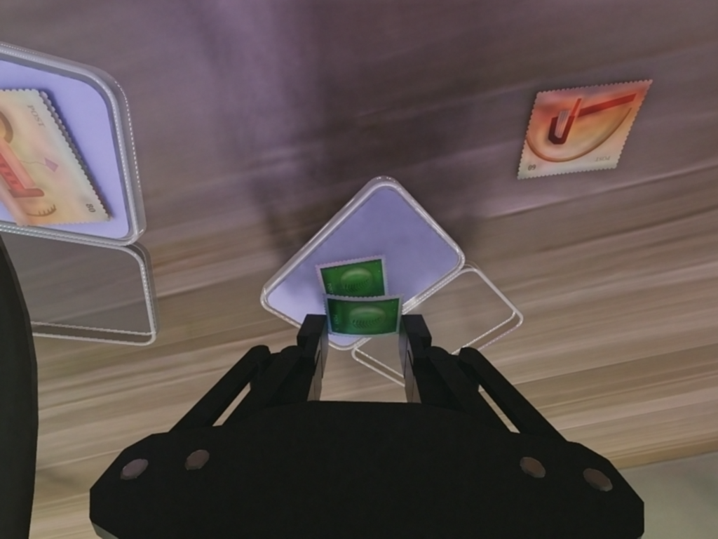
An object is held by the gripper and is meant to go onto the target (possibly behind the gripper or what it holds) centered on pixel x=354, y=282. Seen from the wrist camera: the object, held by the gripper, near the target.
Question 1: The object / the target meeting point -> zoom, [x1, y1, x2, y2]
[290, 240, 420, 370]
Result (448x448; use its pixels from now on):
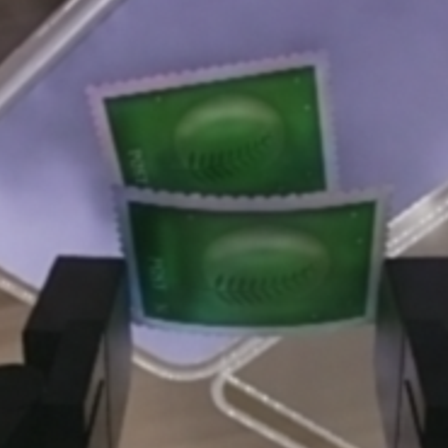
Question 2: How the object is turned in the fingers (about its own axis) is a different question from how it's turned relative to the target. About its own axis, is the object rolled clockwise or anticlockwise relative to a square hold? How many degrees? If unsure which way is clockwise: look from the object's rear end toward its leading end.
0.9 deg anticlockwise
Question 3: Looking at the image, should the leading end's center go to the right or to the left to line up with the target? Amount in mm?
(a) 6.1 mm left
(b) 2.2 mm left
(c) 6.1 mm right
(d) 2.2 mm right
b
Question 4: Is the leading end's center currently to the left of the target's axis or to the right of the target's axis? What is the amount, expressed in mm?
2.2 mm right
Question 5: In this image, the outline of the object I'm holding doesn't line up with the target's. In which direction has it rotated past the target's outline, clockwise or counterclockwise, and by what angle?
Clockwise, 5.2°.
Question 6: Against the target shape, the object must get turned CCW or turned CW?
CCW
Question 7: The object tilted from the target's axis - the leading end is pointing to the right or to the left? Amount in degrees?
6.5 deg right
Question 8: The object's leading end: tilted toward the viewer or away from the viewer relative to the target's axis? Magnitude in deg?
5.5 deg toward
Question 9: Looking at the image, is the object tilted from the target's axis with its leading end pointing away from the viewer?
no
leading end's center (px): [253, 256]
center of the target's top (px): [220, 146]
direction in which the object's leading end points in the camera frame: [0.01, -0.68, 0.74]
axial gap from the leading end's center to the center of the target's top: 20.3 mm
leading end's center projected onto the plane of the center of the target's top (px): [237, 144]
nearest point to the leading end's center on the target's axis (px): [234, 258]
